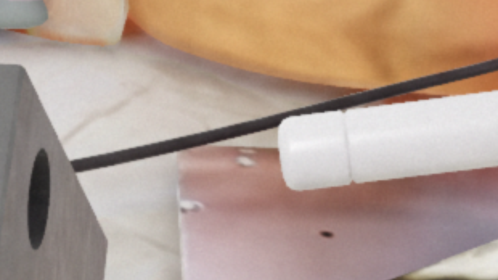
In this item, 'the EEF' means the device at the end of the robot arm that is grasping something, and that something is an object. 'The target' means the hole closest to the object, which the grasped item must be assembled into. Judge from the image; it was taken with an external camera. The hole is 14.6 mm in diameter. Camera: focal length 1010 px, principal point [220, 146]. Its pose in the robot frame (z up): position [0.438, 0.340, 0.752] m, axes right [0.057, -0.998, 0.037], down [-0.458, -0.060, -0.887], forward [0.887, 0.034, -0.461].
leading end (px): [281, 155]
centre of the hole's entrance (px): [39, 199]
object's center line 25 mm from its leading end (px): [459, 133]
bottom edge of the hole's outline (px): [36, 250]
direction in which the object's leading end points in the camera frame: [-0.98, 0.12, 0.13]
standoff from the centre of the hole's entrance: 34 mm
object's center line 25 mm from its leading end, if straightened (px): [458, 166]
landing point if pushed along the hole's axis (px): [41, 141]

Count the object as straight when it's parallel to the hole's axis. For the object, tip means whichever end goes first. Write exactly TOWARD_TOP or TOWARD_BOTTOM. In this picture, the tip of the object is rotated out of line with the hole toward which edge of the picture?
TOWARD_BOTTOM

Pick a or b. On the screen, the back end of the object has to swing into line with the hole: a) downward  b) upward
a

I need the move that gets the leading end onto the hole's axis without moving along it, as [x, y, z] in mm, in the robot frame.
[-2.9, 0.0, -7.9]

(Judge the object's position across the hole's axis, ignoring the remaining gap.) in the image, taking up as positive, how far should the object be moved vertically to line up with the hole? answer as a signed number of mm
-8 mm

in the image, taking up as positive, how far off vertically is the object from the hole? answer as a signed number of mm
+8 mm

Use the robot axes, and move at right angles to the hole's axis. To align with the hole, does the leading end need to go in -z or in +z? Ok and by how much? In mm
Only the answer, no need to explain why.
-z, 8 mm

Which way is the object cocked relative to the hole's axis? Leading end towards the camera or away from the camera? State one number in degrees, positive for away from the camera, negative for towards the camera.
6.1

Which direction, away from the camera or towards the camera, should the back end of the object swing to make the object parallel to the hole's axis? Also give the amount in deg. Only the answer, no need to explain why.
away, 6.1 degrees

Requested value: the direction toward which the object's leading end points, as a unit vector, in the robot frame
[0.00, 0.98, -0.21]

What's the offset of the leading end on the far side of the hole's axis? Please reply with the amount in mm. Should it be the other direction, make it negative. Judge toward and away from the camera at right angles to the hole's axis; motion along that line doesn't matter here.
-1
